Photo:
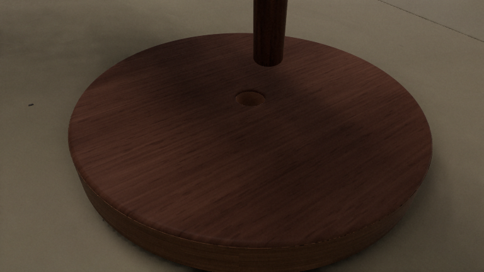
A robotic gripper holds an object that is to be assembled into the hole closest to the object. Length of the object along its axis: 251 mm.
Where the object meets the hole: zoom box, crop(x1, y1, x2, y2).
crop(180, 0, 350, 170)
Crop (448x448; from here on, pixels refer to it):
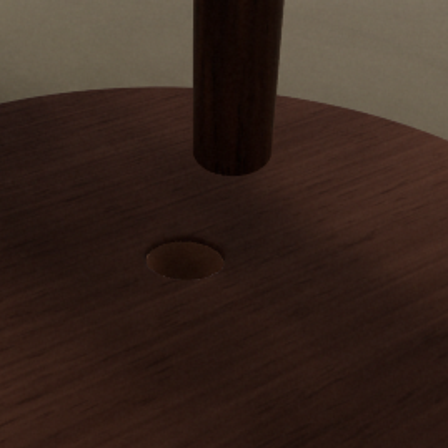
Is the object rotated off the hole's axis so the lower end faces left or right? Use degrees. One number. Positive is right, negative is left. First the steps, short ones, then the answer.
Lower end at [231, 154]
20 mm back along its center line: [236, 31]
If it were straight, that would be at [242, 21]
The difference has a component of 5.0 px left
At about 7.3 px/mm, that's 5.0 / 7.3 = 0.7 mm
Its rear end leans asin(0.7 / 20) = 2° that way, so its lower end points right
Answer: +2
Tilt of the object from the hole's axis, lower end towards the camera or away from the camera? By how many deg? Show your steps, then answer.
If it were straight, the object would be seen about 64° from end-on
It's seen about 55° from end-on
Its rear end leans 64 - 55 = 9° towards the camera, so its lower end points away from the camera
Answer: Away, 9°
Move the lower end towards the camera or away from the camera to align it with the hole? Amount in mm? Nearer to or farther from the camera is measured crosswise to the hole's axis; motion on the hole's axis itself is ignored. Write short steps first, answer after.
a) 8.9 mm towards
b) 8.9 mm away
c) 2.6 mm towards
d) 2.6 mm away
Lower end at [231, 154], hole at [185, 256]
Gap along the axis ≈ 17.1 mm
Pushed straight in, it lands at [224, 250]
Its miss has a component of 8.4 px away from the camera
Scale that way ≈ 3.24 px/mm
Offset = 8.4 / 3.24 = 2.6 mm
Answer: c
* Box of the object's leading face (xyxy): [192, 132, 271, 178]
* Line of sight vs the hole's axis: 58°
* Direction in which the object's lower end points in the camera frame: [0.02, 0.67, 0.75]
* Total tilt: 10°
